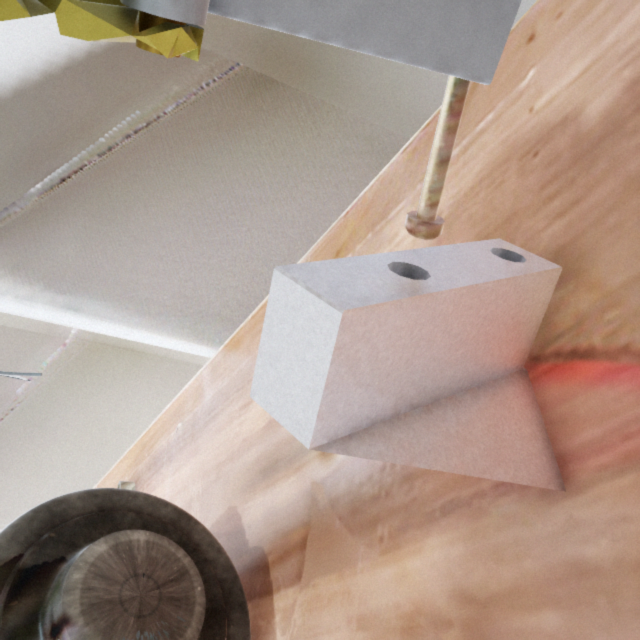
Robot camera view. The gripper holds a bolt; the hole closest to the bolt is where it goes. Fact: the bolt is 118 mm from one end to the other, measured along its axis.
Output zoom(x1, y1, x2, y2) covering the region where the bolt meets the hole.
zoom(290, 60, 510, 280)
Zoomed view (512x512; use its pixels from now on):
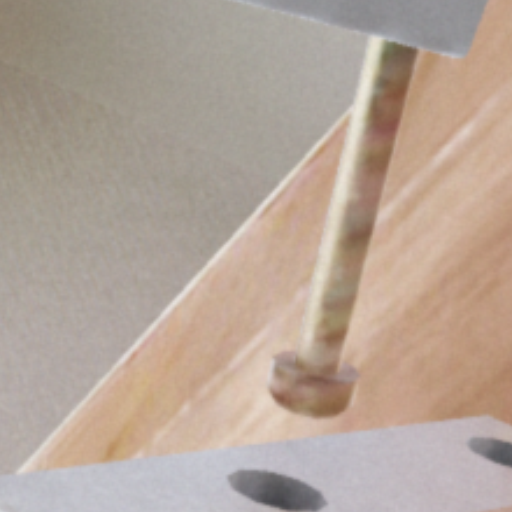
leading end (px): (307, 404)
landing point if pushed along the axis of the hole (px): (283, 485)
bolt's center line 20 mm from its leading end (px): (355, 204)
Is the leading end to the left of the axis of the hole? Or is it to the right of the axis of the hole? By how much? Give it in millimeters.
1 mm right
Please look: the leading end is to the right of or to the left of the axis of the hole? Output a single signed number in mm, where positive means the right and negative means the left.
+1
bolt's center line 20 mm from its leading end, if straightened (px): (365, 204)
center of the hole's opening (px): (277, 490)
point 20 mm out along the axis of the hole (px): (332, 298)
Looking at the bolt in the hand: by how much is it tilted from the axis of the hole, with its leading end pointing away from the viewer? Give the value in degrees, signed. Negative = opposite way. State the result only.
+4
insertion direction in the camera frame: [-0.20, 0.88, 0.43]
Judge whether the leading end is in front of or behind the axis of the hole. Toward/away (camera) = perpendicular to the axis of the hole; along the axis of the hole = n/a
behind
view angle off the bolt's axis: 70°
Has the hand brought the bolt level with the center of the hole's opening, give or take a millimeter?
no
